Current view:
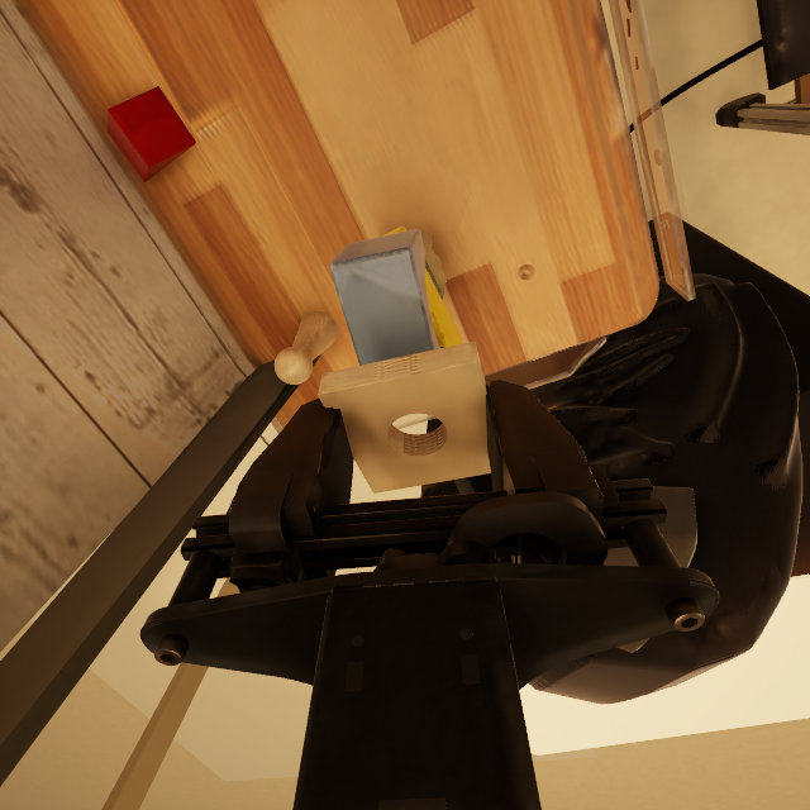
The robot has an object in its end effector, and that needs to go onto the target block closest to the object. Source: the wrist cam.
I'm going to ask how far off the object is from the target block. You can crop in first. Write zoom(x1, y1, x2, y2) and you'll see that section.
zoom(170, 180, 600, 610)
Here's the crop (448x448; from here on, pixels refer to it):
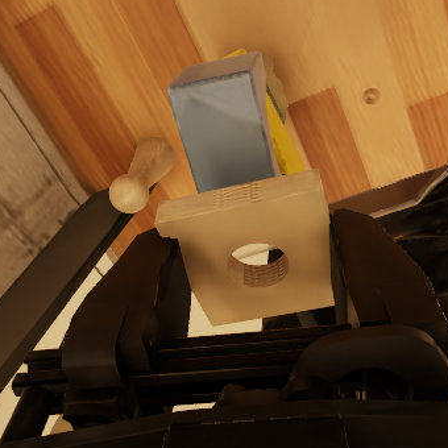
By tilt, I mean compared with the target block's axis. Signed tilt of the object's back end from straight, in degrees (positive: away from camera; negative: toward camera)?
+8°
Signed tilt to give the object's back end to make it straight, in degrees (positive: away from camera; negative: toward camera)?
-8°
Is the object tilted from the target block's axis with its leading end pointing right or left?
left
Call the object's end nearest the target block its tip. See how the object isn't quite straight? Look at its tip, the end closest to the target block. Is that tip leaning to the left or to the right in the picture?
Left
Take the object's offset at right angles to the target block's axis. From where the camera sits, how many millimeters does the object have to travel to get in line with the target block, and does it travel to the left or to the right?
15.5 mm, to the left
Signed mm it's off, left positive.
-15.5 mm
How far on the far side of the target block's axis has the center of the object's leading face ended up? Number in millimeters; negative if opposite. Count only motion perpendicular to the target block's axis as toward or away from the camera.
2.2
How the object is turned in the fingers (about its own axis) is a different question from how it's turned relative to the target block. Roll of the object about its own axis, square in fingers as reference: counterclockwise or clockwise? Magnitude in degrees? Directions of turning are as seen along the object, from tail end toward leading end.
counterclockwise, 10°
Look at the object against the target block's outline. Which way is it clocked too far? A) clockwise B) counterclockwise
B
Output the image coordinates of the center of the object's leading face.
(258, 243)
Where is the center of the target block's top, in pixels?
(229, 165)
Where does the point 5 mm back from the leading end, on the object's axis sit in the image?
(259, 255)
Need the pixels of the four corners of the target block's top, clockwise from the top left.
(163, 87), (251, 69), (288, 233), (211, 243)
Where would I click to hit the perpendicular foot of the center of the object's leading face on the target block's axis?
(208, 221)
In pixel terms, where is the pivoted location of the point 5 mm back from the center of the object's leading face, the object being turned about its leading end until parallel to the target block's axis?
(257, 252)
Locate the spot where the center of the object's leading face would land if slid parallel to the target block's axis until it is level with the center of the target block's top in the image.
(270, 182)
